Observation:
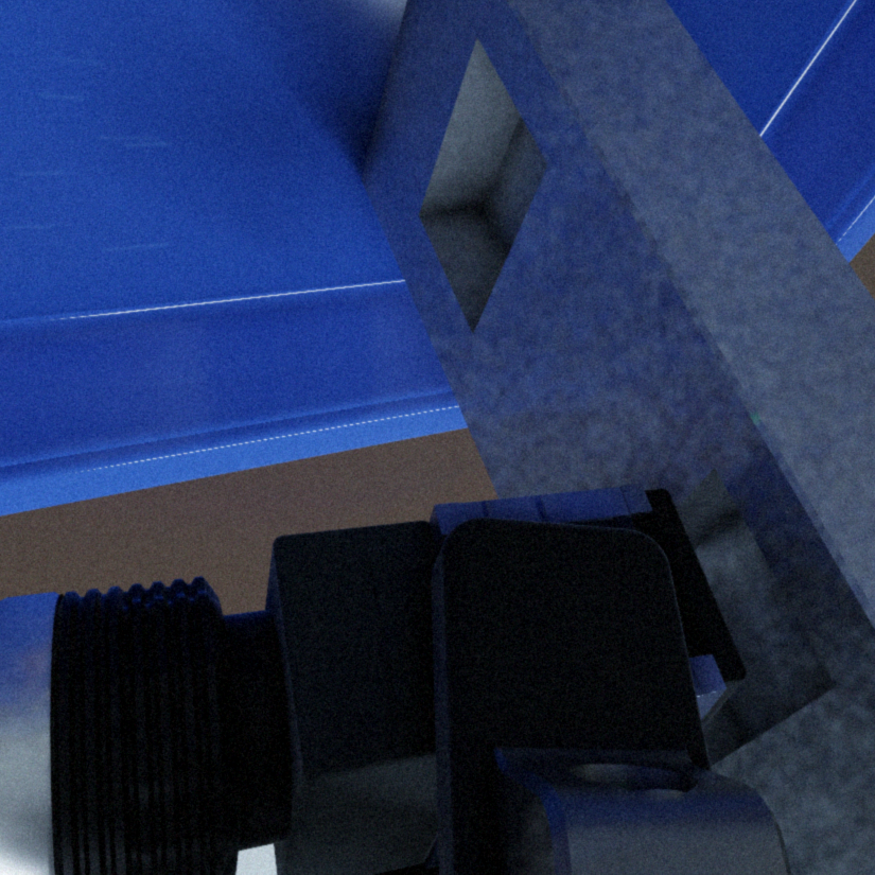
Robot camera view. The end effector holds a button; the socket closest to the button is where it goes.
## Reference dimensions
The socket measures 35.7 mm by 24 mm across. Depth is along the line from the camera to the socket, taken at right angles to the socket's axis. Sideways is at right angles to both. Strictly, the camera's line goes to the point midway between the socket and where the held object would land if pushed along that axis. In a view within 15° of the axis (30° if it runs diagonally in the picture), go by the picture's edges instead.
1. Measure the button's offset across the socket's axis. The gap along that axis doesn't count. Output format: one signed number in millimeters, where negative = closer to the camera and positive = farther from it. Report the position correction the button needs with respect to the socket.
-2.4
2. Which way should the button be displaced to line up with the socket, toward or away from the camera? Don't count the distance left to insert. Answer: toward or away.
toward
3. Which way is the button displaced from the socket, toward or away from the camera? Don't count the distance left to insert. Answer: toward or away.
away
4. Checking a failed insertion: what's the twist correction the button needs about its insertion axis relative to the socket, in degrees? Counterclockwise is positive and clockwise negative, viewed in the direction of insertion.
-8°
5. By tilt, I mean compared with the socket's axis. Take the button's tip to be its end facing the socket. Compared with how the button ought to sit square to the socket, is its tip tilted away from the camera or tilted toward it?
Toward it
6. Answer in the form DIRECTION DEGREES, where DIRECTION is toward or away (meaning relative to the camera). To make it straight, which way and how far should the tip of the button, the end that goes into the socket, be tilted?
away 4
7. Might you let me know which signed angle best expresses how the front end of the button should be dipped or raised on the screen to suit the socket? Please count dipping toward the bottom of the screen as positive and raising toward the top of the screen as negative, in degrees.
-9°
